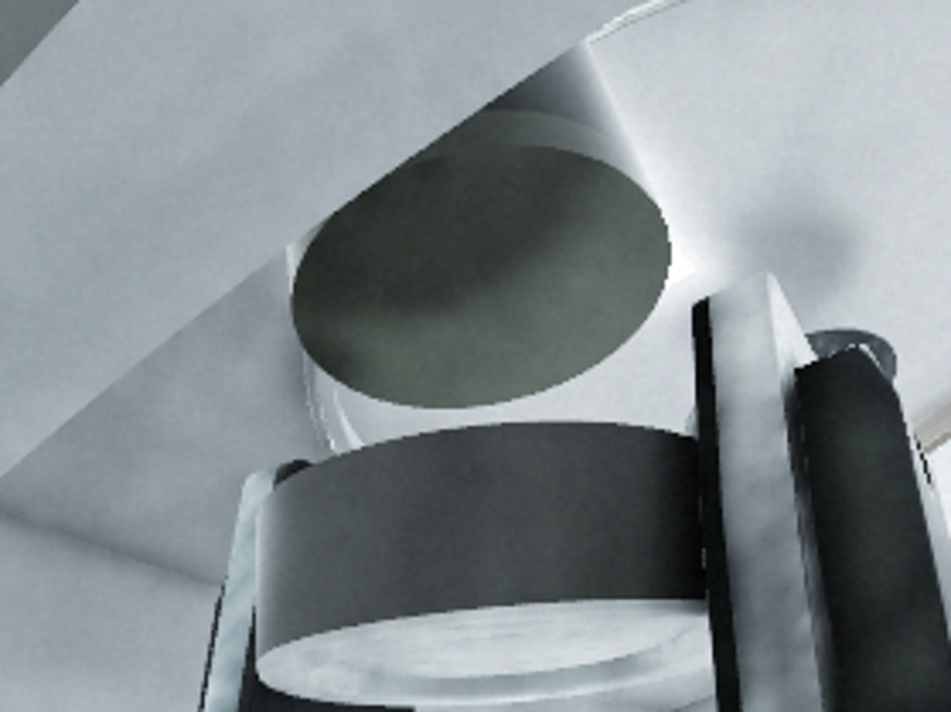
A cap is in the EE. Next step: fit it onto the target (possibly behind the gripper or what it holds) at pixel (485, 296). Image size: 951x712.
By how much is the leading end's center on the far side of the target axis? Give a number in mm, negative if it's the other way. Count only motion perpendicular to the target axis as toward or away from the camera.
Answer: -4.4

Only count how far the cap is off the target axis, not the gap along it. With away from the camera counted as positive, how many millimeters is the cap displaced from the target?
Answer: -4.4 mm

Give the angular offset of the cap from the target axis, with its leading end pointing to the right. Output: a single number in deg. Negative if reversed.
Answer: 7

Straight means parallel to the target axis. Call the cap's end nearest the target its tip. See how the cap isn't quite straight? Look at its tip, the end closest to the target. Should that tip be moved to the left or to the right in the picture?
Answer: Left

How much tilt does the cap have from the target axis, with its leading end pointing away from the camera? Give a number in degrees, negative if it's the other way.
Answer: -9

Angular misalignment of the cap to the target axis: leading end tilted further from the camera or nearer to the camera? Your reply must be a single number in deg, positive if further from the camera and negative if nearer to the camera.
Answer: -9

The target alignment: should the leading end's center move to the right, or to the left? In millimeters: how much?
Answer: 3.2 mm right
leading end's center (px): (501, 519)
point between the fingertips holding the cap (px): (527, 418)
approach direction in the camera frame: [-0.19, -0.80, 0.57]
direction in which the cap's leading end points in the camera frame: [-0.08, -0.90, 0.43]
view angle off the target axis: 49°
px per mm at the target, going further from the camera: 6.2
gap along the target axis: 28.1 mm
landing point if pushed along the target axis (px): (449, 275)
